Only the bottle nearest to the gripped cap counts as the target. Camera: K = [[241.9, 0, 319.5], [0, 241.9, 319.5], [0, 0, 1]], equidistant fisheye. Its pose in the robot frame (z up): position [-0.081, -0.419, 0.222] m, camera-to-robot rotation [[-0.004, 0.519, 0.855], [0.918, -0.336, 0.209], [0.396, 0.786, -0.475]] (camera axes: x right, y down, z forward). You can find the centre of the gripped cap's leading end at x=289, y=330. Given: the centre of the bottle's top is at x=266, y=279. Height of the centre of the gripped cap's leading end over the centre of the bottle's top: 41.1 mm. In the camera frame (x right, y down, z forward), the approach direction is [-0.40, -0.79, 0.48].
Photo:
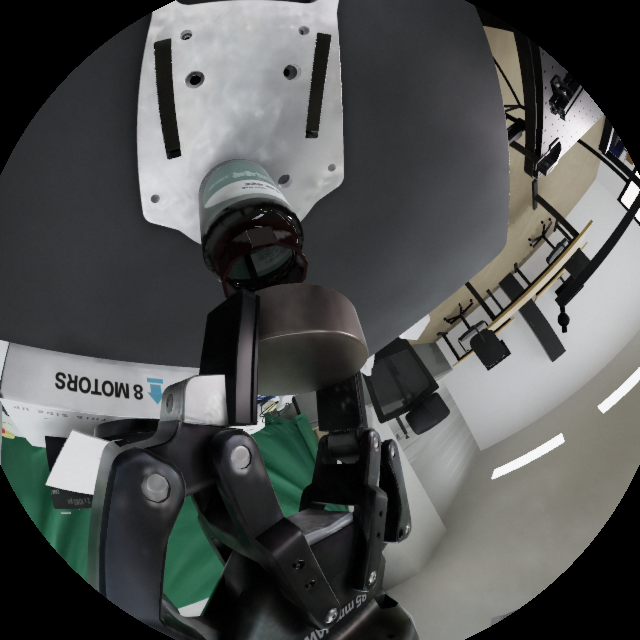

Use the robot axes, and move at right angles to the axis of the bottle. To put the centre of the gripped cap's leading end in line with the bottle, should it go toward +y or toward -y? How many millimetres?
-y, 0.2 mm

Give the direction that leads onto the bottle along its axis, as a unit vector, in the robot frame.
[0.00, 0.00, -1.00]

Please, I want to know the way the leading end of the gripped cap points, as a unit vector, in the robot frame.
[0.05, 0.23, -0.97]

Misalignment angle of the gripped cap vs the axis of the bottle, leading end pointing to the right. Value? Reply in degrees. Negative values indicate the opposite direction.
+13

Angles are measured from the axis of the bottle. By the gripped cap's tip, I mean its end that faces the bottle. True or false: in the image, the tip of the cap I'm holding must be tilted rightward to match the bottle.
False

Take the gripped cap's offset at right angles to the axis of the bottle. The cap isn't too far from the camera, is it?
No, it isn't.

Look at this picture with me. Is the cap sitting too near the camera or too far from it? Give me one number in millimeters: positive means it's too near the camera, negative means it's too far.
+11.9 mm

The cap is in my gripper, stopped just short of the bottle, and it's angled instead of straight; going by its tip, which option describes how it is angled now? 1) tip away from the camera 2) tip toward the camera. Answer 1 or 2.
1

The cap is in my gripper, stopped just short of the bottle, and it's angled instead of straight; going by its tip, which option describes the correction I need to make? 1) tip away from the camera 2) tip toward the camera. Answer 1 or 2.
2

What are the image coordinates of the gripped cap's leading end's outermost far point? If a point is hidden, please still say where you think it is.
x=300, y=359

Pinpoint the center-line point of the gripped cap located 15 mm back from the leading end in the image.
x=294, y=365

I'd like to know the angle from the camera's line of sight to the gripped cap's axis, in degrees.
58 degrees

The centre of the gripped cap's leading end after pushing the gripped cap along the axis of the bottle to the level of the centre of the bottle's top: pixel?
x=262, y=263
